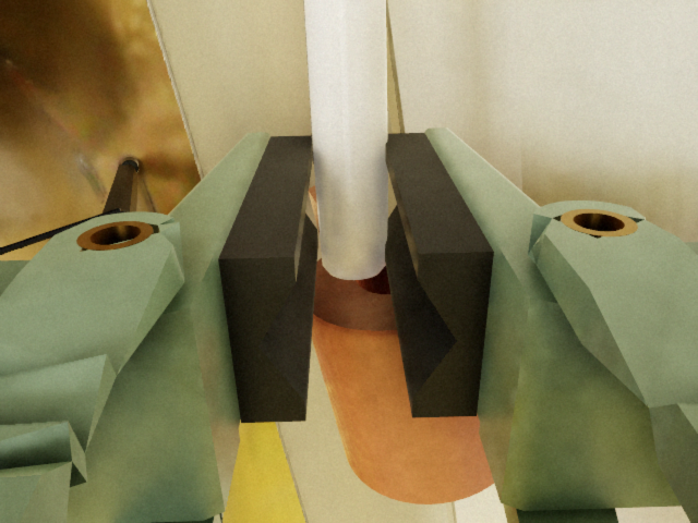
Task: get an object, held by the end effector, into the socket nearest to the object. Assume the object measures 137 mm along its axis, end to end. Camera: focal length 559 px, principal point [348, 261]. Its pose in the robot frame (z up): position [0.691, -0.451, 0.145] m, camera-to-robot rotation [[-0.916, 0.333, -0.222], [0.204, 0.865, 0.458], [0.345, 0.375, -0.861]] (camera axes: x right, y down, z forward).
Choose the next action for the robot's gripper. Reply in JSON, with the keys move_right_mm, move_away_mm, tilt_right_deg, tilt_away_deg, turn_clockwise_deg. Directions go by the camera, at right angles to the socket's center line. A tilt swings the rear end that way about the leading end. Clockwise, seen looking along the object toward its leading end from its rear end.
{"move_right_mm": 8.4, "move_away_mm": -0.1, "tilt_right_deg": -10, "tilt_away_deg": -5, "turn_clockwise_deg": 0}
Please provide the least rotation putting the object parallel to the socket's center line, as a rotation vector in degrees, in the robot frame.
[-2, 0, 11]
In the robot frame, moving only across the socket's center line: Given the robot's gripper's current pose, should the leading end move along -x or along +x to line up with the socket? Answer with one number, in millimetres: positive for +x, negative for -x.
-8
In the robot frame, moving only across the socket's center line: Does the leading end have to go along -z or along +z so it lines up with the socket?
+z
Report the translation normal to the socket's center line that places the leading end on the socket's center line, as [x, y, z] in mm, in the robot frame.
[-8.0, 0.0, 2.6]
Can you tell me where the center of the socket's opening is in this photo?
[400, 269]
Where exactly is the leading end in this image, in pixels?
[355, 269]
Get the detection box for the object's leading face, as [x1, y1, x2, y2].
[323, 257, 386, 282]
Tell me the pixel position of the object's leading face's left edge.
[322, 271]
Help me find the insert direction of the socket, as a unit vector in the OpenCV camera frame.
[0.20, 0.87, 0.46]
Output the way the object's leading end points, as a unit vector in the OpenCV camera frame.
[0.04, 0.92, 0.39]
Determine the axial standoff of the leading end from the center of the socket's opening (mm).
2 mm
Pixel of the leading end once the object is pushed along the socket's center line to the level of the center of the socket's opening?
[357, 278]
